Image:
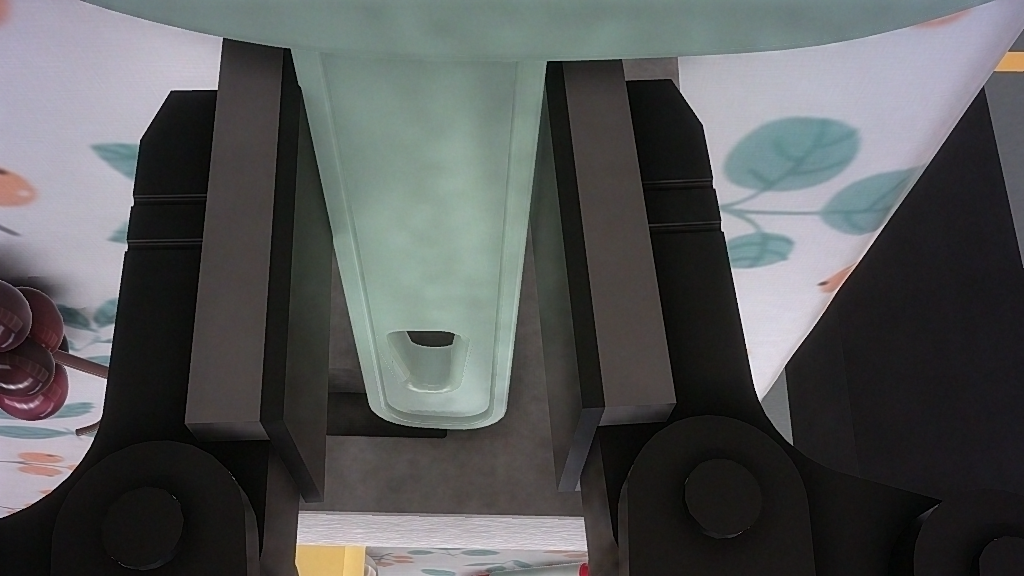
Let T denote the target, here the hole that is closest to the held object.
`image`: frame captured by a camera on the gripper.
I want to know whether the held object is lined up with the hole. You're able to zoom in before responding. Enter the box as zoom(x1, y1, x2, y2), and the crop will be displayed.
zoom(250, 140, 670, 560)
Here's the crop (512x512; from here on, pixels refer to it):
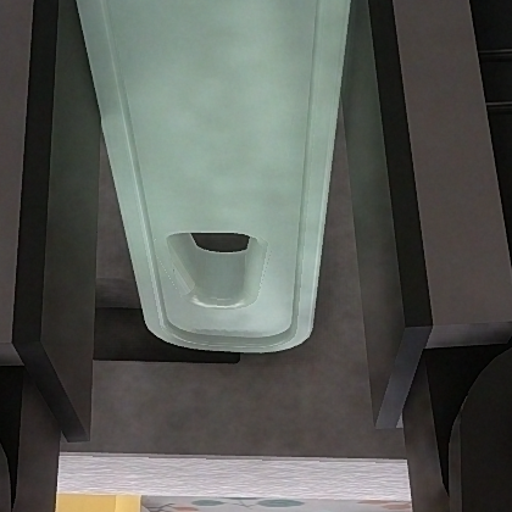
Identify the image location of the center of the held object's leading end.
[231, 322]
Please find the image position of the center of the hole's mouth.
[152, 320]
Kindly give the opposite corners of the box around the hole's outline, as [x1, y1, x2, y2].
[58, 276, 243, 364]
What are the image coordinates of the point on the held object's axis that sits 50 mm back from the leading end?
[234, 77]
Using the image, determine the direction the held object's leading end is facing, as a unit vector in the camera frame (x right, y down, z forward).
[-0.07, 0.50, 0.86]
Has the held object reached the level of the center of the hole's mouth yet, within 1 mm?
yes
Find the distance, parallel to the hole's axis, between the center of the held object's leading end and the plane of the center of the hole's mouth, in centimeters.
0.0 cm
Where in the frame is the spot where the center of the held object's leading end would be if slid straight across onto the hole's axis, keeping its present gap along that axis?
[152, 318]
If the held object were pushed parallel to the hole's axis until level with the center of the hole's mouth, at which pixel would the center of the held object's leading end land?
[231, 323]
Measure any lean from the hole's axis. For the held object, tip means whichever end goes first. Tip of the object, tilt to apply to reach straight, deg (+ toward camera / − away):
-6.9°
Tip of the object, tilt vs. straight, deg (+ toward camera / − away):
6.9°
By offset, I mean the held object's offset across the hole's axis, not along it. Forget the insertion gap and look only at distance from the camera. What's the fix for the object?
Move it away from the camera.
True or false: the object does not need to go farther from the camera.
False
